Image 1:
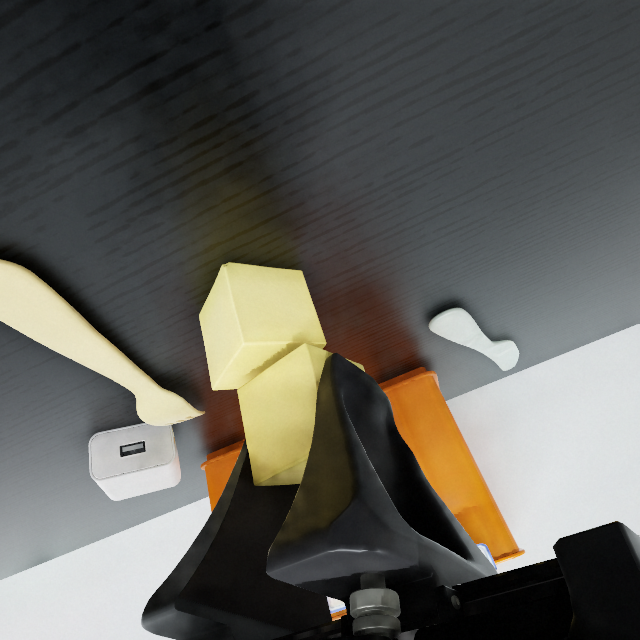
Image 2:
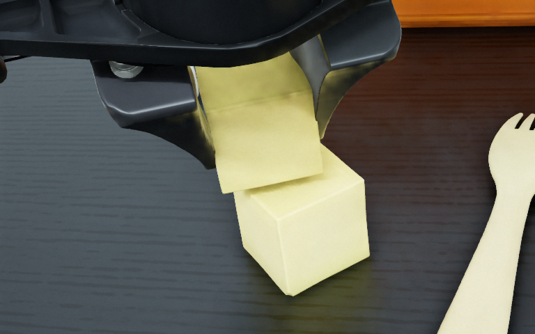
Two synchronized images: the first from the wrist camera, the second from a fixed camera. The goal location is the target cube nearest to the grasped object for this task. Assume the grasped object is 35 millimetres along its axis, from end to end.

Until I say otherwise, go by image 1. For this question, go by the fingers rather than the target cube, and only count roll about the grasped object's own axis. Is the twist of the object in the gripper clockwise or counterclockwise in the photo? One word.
clockwise
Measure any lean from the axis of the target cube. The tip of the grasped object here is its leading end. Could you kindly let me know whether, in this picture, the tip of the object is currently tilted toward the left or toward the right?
The tip is tilted toward the right.
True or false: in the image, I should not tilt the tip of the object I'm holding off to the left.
False
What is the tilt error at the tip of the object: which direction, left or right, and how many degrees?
Right, 3°
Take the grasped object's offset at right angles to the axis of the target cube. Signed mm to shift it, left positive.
10.5 mm
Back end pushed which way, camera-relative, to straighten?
Away from the camera.
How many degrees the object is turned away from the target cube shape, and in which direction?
20° clockwise
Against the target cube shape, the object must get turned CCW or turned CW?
CCW
